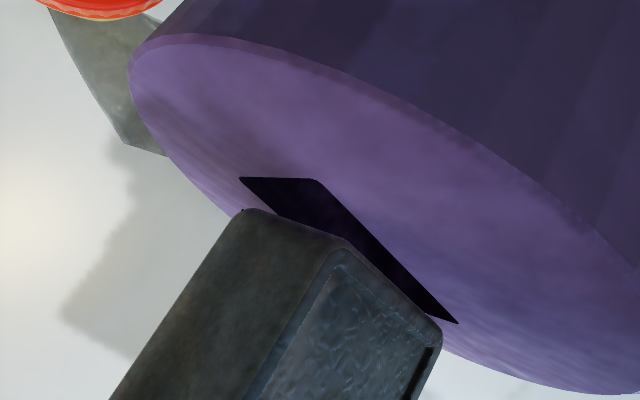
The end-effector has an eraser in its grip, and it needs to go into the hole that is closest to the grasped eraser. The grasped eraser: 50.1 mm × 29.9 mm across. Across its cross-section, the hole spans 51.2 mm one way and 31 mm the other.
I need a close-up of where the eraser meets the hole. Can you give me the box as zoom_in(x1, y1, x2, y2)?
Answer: zoom_in(150, 30, 520, 400)
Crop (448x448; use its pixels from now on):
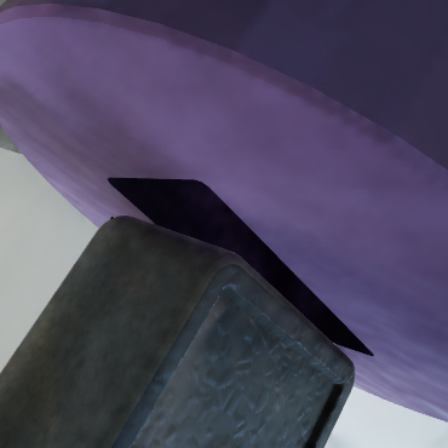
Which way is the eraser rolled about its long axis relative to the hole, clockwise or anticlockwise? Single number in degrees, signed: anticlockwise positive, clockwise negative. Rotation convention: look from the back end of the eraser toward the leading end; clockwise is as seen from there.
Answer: -8
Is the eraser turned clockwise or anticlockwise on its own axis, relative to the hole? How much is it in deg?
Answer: 8 degrees clockwise
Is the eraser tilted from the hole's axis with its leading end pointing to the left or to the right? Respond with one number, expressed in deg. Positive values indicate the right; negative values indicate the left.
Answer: -1
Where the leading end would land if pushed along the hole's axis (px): [251, 278]
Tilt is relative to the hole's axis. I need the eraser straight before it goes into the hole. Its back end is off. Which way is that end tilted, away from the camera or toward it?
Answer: Away from the camera.
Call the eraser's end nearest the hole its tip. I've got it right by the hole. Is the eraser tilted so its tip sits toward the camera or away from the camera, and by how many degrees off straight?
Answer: Tip toward the camera, 4°
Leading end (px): [244, 289]
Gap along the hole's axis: 2.4 mm
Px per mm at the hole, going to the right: 5.6
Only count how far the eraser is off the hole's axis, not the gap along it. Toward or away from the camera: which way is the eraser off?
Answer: Away from the camera
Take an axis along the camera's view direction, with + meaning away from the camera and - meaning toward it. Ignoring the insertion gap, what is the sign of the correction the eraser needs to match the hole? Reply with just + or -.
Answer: -
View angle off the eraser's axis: 81 degrees
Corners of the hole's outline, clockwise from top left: [102, 177], [202, 179], [378, 358], [262, 318]
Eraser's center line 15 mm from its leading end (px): [203, 363]
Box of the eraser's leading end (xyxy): [118, 206, 362, 366]
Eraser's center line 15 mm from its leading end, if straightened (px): [202, 362]
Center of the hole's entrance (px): [240, 268]
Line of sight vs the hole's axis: 75 degrees
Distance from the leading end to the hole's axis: 3.7 mm
